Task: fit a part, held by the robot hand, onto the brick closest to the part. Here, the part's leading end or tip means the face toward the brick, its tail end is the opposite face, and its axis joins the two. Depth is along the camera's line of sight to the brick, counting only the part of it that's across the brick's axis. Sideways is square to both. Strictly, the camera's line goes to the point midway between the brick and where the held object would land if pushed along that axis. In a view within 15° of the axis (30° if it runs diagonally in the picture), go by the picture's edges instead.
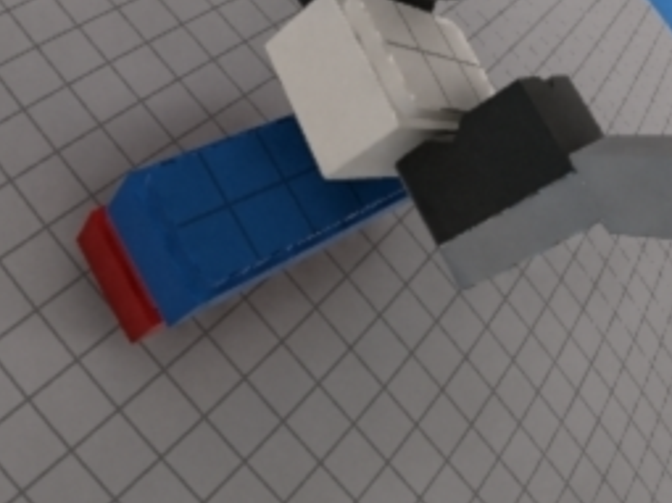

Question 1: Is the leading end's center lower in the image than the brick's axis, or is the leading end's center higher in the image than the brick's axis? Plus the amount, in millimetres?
higher, 1.7 mm
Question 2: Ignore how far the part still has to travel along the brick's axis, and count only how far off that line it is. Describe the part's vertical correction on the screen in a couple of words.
Move it down
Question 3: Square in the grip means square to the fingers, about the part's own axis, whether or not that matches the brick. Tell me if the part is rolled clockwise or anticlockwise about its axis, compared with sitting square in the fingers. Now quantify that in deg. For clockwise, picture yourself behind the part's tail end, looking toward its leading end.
clockwise, 8°
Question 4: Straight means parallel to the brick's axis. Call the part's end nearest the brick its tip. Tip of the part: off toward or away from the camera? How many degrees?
Toward, 16°
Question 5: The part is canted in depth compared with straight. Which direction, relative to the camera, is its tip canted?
Toward the camera
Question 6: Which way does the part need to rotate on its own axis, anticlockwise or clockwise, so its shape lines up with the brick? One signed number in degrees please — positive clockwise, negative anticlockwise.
-11
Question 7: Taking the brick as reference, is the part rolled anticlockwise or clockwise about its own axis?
clockwise
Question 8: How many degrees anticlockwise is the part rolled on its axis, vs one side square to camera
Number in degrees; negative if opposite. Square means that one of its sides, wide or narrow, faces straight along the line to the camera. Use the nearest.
-22
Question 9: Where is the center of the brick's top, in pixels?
[334, 159]
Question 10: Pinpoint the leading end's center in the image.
[362, 114]
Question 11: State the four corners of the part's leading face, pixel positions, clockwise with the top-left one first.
[263, 44], [389, 67], [443, 174], [324, 179]
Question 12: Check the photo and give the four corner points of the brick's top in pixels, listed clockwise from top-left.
[142, 169], [419, 70], [472, 152], [208, 288]
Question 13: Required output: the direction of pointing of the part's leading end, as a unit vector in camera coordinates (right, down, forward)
[-0.62, 0.46, 0.64]
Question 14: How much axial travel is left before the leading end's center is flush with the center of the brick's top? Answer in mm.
7.4 mm
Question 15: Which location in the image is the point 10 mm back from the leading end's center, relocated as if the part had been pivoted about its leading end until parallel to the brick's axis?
[413, 65]
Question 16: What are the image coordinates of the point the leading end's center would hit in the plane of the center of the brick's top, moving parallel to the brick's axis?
[329, 144]
